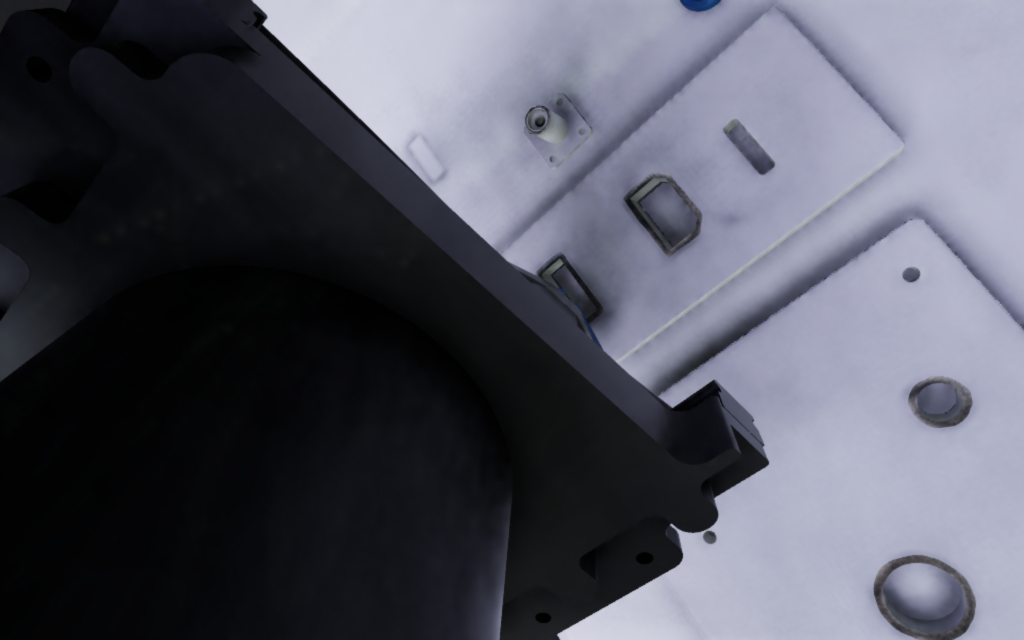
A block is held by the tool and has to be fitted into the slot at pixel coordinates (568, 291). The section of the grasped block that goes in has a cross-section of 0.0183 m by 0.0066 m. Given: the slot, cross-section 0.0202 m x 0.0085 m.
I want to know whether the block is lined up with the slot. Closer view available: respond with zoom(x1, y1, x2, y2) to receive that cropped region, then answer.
zoom(450, 240, 670, 460)
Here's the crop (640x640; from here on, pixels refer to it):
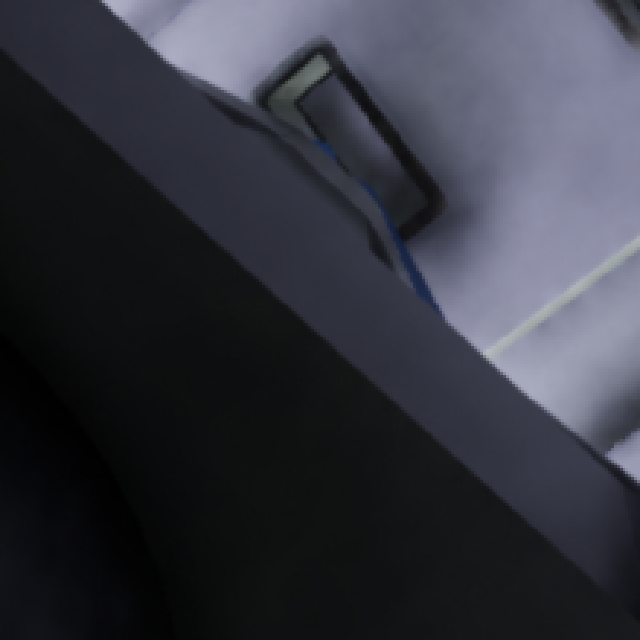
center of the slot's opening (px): (344, 150)
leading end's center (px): (386, 275)
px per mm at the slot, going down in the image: 9.5
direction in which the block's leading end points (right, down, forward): [0.60, 0.22, 0.77]
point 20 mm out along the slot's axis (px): (267, 152)
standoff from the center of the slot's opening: 5.1 mm
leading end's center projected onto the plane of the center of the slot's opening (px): (403, 271)

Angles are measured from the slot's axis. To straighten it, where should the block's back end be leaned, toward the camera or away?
It should be leaned toward the camera.

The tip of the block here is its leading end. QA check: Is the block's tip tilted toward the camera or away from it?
The tip is tilted 10° toward the camera.

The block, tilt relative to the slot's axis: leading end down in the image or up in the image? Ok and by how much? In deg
17° down

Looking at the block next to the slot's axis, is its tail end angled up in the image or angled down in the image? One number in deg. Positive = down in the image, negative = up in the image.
-17

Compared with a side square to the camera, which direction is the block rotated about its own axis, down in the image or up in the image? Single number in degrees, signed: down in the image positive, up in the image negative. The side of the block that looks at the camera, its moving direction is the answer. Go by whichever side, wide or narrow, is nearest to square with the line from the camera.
35

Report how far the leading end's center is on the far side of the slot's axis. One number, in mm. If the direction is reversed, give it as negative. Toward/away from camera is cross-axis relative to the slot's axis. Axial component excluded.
-5.1

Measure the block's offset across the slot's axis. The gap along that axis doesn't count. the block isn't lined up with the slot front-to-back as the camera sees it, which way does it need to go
back, away from the camera
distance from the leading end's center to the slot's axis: 14.2 mm
